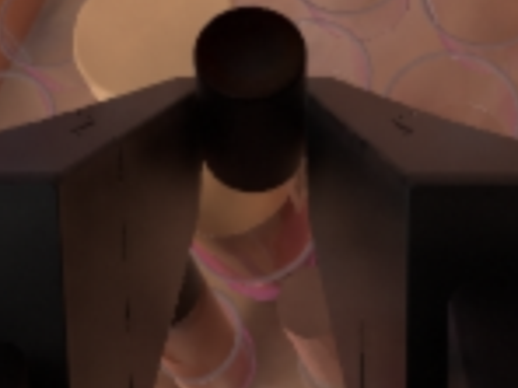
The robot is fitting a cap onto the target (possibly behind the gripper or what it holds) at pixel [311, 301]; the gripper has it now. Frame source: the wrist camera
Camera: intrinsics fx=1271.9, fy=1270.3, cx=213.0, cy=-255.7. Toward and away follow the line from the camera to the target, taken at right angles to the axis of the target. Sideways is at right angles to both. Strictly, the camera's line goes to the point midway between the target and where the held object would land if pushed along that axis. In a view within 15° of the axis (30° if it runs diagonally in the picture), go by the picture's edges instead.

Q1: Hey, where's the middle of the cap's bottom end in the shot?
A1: (253, 147)
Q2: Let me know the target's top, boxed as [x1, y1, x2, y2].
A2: [276, 266, 346, 338]
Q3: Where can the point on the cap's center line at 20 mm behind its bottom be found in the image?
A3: (249, 63)
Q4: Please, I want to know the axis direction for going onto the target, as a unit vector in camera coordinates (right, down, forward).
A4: [0.25, 0.69, 0.68]
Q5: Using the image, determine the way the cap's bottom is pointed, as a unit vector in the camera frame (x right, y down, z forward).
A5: [0.05, 0.75, 0.66]
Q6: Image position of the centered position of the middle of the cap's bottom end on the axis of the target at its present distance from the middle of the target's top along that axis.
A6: (260, 202)
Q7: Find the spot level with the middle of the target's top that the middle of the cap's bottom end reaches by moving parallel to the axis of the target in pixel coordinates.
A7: (303, 250)
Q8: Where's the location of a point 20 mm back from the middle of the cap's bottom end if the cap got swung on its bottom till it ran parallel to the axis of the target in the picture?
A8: (218, 74)
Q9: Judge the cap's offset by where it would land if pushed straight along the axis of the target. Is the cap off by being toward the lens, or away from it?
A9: Away from the lens, 7.8 mm.
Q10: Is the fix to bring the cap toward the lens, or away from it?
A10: Toward the lens, 7.8 mm.
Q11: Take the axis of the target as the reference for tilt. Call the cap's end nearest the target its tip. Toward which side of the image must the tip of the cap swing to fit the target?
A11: Right
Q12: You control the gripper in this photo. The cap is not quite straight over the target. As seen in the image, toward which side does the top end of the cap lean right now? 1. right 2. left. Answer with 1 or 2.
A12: 1
